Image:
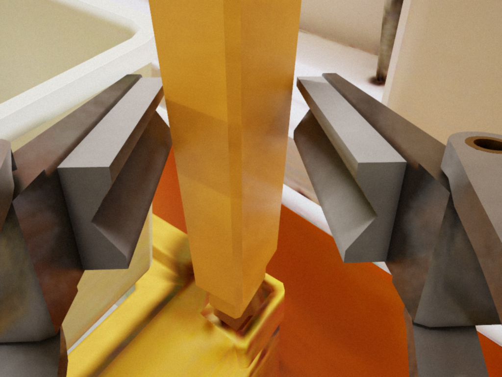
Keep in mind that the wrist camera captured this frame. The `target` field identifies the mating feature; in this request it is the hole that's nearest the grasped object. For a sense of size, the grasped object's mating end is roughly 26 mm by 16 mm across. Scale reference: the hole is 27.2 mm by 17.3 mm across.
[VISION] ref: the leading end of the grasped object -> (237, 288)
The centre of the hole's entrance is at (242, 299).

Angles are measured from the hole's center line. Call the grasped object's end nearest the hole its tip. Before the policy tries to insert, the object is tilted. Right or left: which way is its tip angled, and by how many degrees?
Left, 3 degrees
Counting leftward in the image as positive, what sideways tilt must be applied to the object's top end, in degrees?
3°
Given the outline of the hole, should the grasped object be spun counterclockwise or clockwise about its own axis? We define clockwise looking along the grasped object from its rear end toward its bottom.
Clockwise
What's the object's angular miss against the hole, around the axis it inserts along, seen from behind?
7 degrees counterclockwise
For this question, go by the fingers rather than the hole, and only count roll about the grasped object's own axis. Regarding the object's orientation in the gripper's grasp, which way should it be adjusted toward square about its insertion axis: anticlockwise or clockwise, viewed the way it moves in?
Anticlockwise
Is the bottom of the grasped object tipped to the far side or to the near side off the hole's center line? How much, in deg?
Far side, 1 degree
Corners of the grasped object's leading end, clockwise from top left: (237, 259), (267, 274), (238, 320), (206, 303)
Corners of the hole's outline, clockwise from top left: (245, 270), (274, 288), (239, 333), (209, 312)
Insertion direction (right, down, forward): [0.05, 0.71, 0.70]
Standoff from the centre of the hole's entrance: 0.010 m
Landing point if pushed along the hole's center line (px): (239, 299)
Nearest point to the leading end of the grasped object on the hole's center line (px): (241, 288)
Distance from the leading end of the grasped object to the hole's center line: 0.002 m
